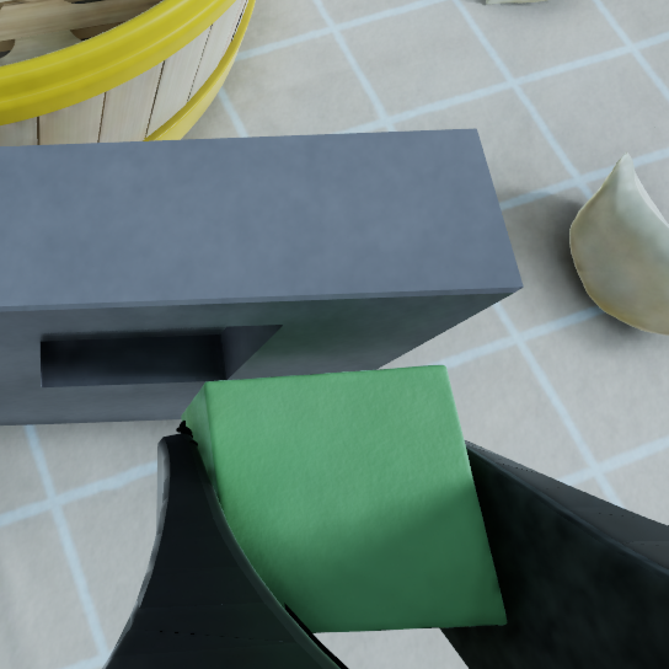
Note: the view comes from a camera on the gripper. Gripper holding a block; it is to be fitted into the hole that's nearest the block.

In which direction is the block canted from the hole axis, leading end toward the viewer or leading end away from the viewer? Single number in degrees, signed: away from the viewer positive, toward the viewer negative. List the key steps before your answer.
Leading end at (293, 392)
30 mm back along its center line: (326, 584)
If it were straight, that would be at (325, 585)
The difference has a component of 1.1 px away from the viewer
At about 0.86 px/mm, that's 1.1 / 0.86 = 1.3 mm
Its back end leans asin(1.3 / 30) = 2° that way, so its leading end points toward the viewer
So: -2
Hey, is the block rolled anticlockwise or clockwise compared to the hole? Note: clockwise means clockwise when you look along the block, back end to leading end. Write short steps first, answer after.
Across its leading end, its midline runs from (189, 399) to (400, 384)
Matched to the hole, that would run from (190, 398) to (396, 386)
So it's rolled about 5° anticlockwise
So: Anticlockwise
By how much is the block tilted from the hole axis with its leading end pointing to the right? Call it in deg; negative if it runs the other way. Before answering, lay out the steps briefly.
Leading end at (293, 392)
30 mm back along its center line: (326, 584)
If it were straight, that would be at (325, 585)
The difference has a component of 1.7 px to the right
At about 6.93 px/mm, that's 1.7 / 6.93 = 0.2 mm
Its back end leans asin(0.2 / 30) = 0° that way
So: 0
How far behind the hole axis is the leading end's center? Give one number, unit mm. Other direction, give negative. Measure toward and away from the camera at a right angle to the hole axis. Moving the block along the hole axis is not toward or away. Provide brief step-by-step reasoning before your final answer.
Leading end at (293, 392), hole at (145, 360)
Gap along the axis ≈ 9.3 mm
Pushed straight in, it lands at (285, 339)
Its miss has a component of 6.7 px toward the viewer
Scale that way ≈ 1.46 px/mm
Offset = 6.7 / 1.46 = 4.6 mm
So: -4.6
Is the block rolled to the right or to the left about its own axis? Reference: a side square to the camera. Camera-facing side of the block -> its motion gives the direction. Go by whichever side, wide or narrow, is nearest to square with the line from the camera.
Right
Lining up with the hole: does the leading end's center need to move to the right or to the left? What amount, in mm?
24.7 mm left
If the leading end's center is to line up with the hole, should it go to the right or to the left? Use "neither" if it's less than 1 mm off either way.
Left
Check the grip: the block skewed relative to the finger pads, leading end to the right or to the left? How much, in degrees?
0 deg
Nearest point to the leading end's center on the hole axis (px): (149, 409)
